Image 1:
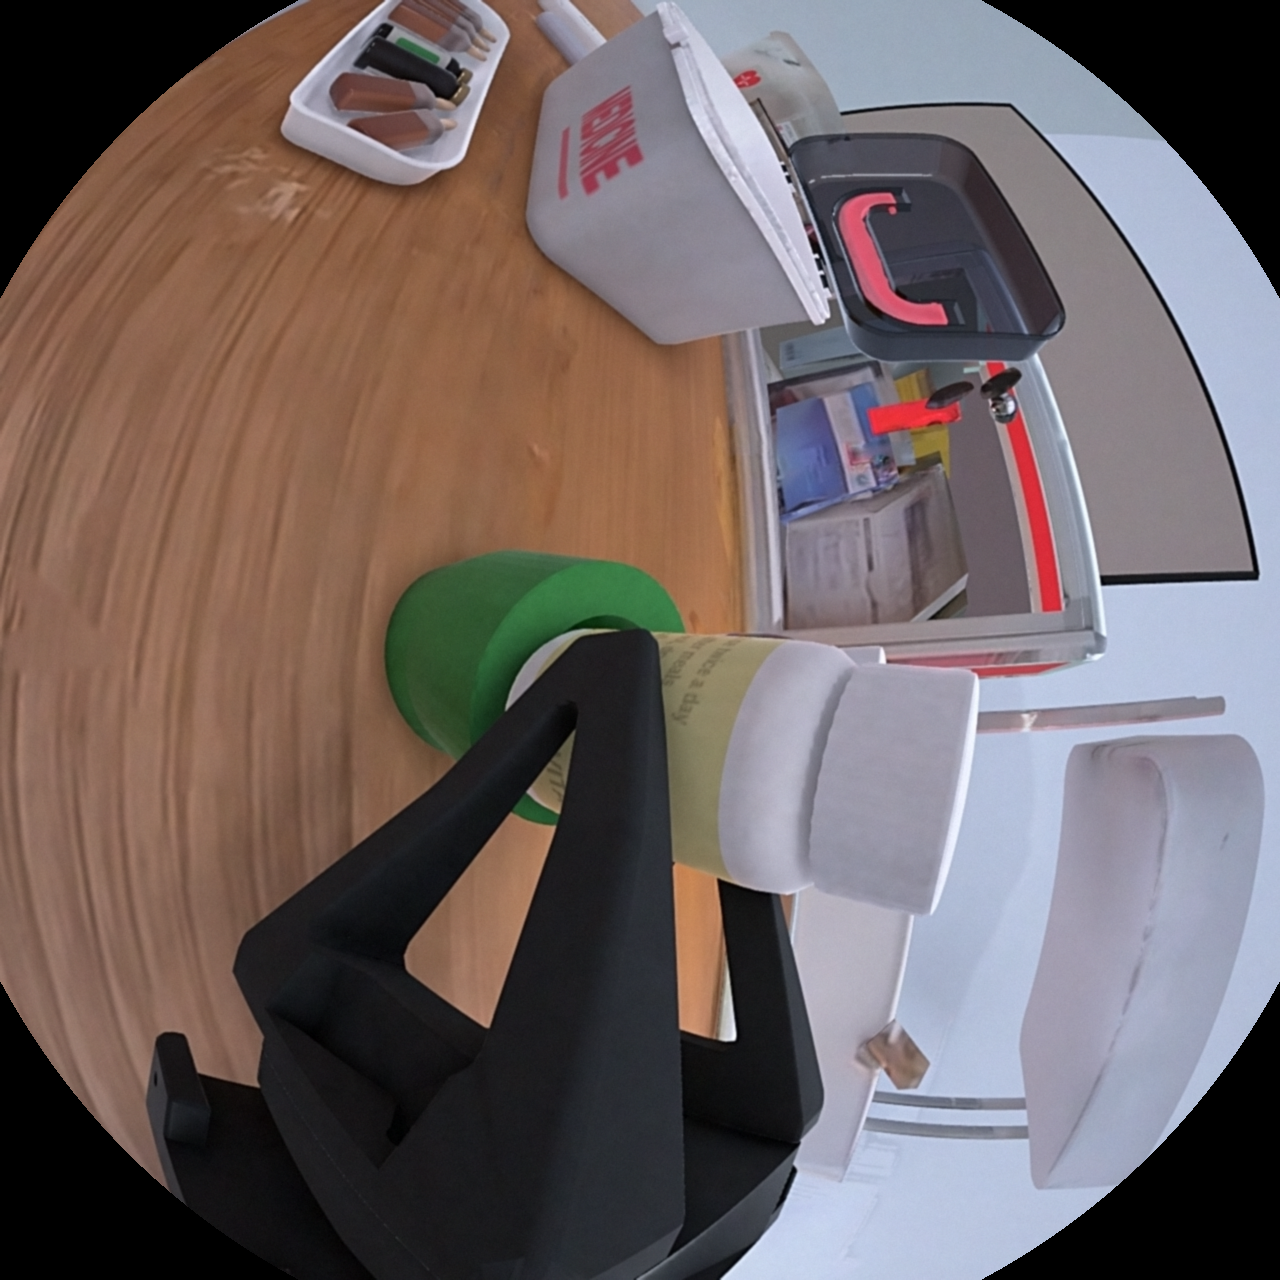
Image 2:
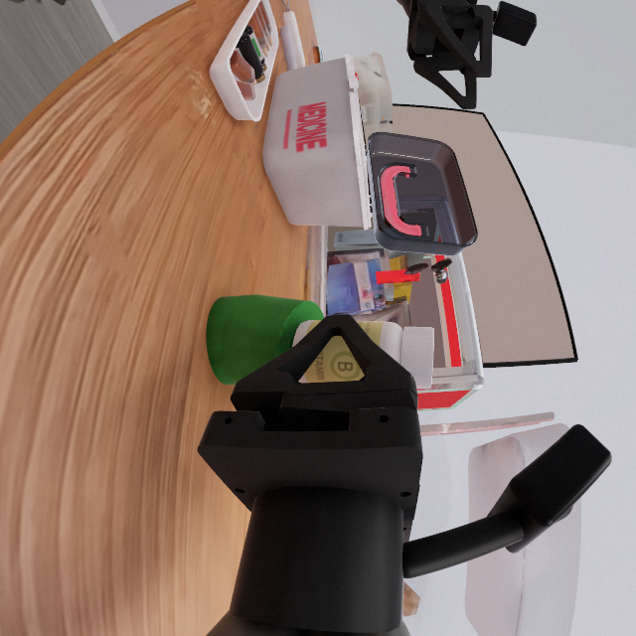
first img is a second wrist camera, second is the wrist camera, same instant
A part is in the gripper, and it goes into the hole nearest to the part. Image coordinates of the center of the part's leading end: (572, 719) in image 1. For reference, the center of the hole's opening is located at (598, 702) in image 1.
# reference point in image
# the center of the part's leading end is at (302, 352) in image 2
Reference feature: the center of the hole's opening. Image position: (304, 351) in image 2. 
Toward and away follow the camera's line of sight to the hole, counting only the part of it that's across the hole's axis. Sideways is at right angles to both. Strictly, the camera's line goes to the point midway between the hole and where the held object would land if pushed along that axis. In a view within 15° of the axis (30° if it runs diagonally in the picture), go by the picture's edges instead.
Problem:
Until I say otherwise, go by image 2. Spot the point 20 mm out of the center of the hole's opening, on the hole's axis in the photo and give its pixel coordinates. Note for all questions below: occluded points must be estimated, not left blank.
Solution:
(333, 357)

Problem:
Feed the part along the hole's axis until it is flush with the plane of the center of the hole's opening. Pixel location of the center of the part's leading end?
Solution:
(296, 350)

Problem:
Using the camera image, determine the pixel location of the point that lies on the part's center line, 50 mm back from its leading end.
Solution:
(387, 356)

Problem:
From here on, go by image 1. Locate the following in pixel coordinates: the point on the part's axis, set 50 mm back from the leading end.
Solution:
(797, 768)

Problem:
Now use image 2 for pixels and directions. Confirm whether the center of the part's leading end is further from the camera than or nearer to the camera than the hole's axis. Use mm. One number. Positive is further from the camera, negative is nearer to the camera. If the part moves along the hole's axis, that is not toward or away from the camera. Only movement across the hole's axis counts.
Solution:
-10.4

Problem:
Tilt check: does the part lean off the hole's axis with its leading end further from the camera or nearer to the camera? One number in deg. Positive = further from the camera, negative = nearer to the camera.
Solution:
-6

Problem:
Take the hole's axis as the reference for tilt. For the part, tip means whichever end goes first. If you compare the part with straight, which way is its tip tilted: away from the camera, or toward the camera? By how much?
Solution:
Toward the camera, 6 degrees

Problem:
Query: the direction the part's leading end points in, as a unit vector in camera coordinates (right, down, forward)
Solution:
[-0.94, -0.02, 0.33]

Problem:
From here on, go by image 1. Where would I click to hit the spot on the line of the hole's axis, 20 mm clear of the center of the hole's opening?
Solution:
(661, 730)

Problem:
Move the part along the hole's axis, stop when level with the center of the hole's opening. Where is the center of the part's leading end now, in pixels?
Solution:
(560, 713)

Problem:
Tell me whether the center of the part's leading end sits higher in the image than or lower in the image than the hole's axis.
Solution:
lower

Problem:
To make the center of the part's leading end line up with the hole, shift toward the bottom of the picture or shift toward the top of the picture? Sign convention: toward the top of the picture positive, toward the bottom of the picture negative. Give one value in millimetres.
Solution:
6.0
